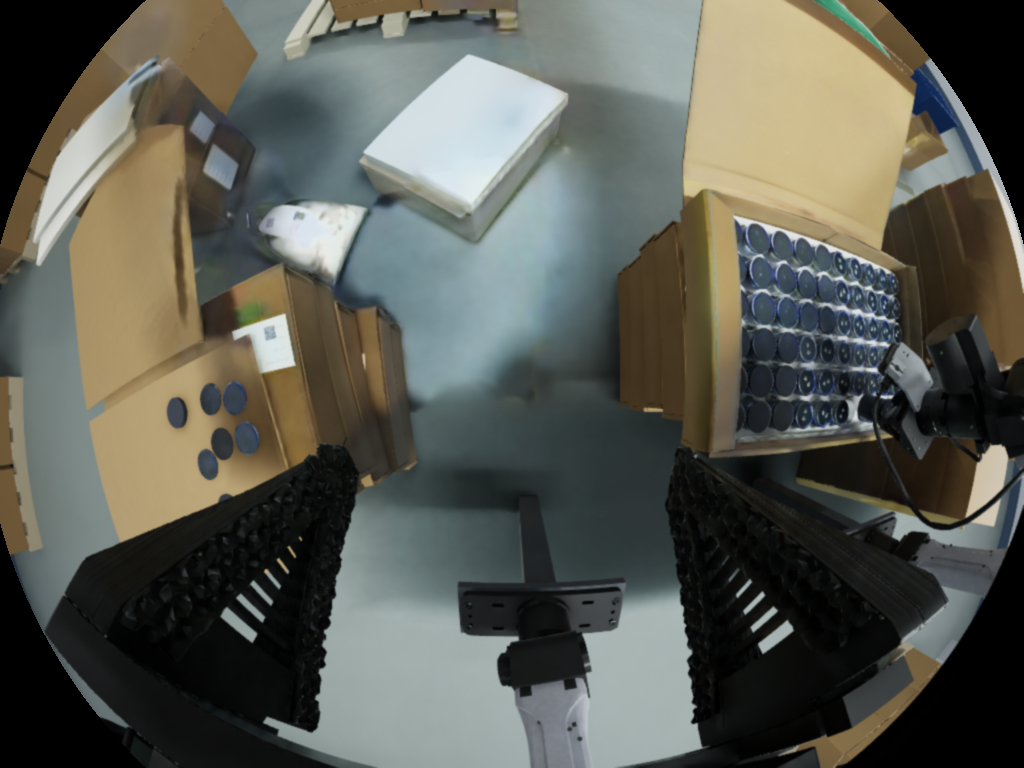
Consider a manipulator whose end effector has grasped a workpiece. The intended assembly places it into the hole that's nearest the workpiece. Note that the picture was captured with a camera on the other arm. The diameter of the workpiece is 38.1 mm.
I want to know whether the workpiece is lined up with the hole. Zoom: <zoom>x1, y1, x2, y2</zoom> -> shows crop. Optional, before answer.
<zoom>810, 350, 910, 450</zoom>
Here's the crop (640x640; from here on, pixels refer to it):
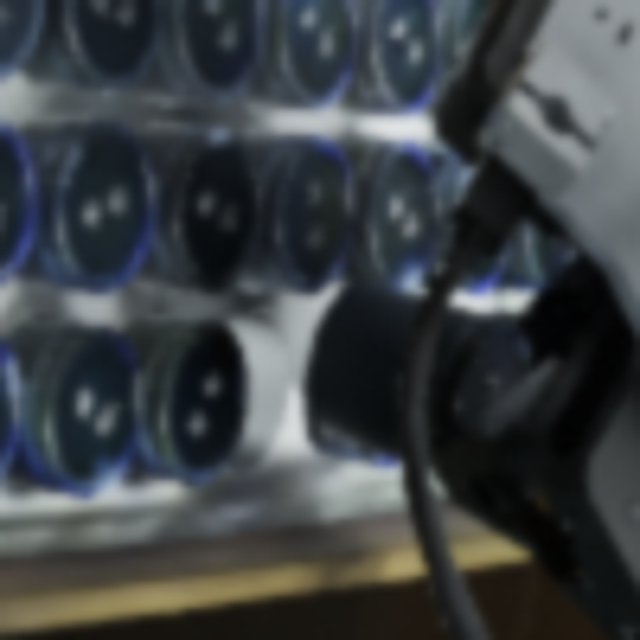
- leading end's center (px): (346, 357)
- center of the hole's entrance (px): (249, 389)
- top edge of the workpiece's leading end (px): (362, 278)
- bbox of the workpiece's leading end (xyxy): [303, 278, 387, 435]
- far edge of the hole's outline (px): (289, 395)
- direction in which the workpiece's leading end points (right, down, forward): [0.02, -0.17, 0.99]
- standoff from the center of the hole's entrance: 24.8 mm
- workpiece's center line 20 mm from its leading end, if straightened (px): (406, 366)
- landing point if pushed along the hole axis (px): (275, 346)
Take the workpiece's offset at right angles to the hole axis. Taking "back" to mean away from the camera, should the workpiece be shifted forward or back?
forward
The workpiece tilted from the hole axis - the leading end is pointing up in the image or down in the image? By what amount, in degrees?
up, 6°
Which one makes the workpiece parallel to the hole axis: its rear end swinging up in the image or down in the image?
up
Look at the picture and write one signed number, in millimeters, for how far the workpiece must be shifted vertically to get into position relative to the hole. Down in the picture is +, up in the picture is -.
+11.5 mm
